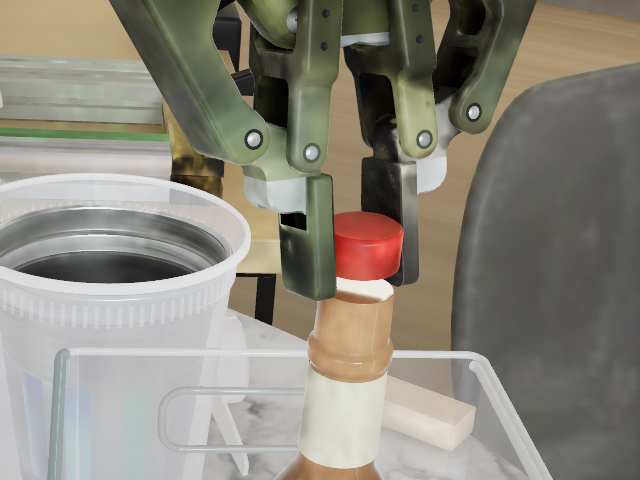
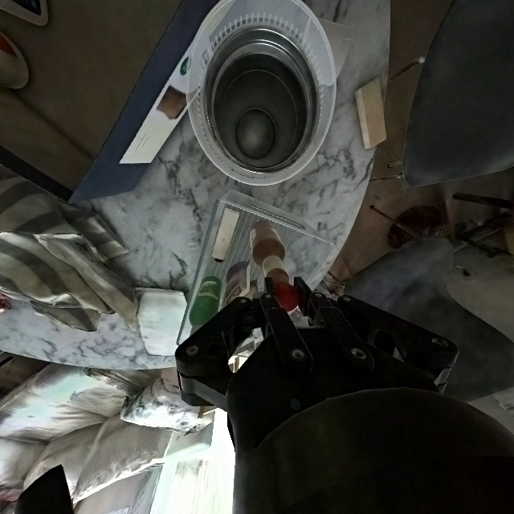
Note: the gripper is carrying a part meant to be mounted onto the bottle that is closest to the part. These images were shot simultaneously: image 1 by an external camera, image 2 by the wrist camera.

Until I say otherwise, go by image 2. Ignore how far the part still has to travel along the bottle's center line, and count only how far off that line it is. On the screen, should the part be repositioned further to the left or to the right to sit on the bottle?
It should be repositioned further to the left.
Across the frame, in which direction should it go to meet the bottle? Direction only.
left
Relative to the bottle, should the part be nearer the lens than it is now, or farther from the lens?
Farther
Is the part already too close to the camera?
Yes
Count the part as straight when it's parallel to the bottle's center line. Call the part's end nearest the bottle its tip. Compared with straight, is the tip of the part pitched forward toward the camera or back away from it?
The tip is pitched back away from the camera.
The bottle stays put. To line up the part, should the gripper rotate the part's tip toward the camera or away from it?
Rotate the tip 2° toward the camera.
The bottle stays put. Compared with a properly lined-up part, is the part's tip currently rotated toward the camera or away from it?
The tip is rotated 2° away from the camera.
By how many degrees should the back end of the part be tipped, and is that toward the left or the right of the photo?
2°, toward the right.
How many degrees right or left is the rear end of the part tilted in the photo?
2° left.
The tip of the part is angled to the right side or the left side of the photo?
It is angled to the right side.
